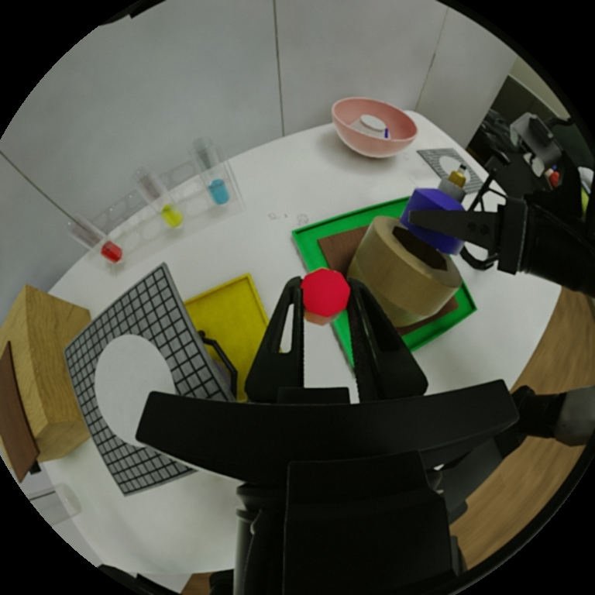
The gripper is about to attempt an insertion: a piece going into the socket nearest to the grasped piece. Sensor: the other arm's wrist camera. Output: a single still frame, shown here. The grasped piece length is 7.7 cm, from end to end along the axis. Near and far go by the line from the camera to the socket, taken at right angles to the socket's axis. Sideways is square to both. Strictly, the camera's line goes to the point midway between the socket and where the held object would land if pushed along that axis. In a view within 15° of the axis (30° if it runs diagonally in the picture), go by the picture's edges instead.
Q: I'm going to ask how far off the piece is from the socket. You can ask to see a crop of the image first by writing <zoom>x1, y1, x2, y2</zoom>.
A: <zoom>340, 90, 530, 280</zoom>
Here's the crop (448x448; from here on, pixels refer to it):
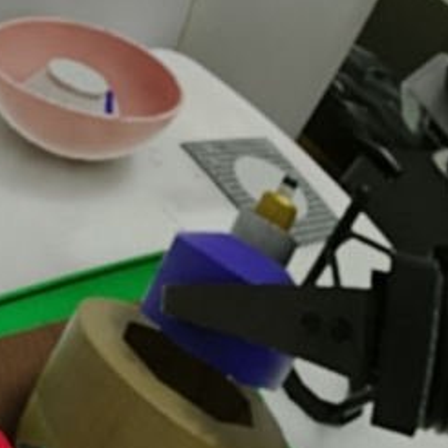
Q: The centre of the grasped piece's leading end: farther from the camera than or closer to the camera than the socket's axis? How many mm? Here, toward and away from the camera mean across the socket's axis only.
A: Hard to tell from this view: somewhere between 9.0 mm closer and 3.0 mm farther. A closer look or another angle would help.
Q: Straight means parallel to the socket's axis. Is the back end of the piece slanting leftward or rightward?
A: It slants leftward.
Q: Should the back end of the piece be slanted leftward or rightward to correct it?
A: It should be slanted rightward.
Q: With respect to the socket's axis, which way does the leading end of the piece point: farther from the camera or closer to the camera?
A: closer
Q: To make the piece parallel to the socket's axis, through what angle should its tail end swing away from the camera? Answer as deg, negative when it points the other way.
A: -1.9
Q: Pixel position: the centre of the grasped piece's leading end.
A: (208, 342)
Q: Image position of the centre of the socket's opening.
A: (190, 371)
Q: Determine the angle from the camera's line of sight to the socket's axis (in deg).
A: 72.8
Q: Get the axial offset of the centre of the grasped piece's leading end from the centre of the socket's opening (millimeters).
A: 14.7
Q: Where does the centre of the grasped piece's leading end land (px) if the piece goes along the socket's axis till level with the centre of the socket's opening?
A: (189, 370)
